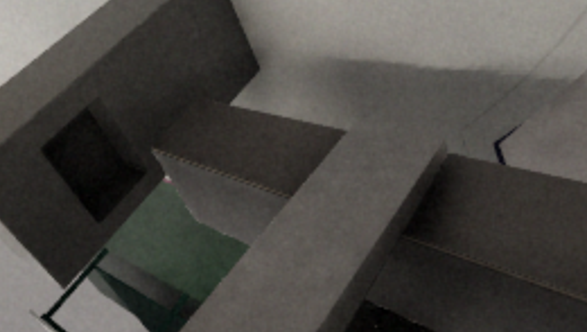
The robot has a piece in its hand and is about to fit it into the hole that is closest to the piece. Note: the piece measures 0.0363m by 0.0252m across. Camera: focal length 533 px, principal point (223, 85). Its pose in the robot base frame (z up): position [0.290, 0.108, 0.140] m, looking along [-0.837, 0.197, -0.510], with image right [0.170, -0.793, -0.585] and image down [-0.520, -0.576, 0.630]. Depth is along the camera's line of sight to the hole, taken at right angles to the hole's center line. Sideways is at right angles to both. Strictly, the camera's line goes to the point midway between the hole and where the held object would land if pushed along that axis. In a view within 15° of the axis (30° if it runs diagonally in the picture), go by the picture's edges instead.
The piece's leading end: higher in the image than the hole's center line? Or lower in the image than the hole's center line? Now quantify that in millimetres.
Higher, 10.9 mm

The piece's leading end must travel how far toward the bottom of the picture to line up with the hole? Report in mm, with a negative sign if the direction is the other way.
10.9

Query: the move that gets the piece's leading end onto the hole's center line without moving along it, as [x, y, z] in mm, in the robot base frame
[10.2, 8.4, 20.4]
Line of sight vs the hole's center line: 36.2°
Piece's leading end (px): (196, 159)
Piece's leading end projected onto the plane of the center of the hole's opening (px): (155, 147)
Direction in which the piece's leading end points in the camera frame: [-0.70, -0.13, 0.71]

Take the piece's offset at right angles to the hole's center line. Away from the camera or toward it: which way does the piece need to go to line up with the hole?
toward

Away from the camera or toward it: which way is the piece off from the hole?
away
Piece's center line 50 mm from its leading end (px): (316, 200)

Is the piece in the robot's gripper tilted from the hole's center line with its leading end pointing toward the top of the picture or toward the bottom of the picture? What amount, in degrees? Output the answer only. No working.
Up, 1.4°

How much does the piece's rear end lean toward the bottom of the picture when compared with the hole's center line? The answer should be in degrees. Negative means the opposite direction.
1.4

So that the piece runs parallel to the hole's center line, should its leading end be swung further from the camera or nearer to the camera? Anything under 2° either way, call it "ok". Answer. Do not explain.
ok

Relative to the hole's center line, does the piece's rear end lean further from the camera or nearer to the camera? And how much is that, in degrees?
Nearer, 1.4°
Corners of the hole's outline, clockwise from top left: (39, 149), (98, 95), (148, 171), (98, 225)

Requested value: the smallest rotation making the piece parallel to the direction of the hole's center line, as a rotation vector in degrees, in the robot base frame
[1, 1, -1]

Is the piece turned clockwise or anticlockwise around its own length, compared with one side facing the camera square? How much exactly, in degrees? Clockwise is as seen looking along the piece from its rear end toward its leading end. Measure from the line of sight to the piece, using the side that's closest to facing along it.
Clockwise, 31.9°
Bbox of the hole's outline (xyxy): [39, 95, 148, 225]
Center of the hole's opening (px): (98, 161)
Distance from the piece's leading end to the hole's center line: 24.3 mm
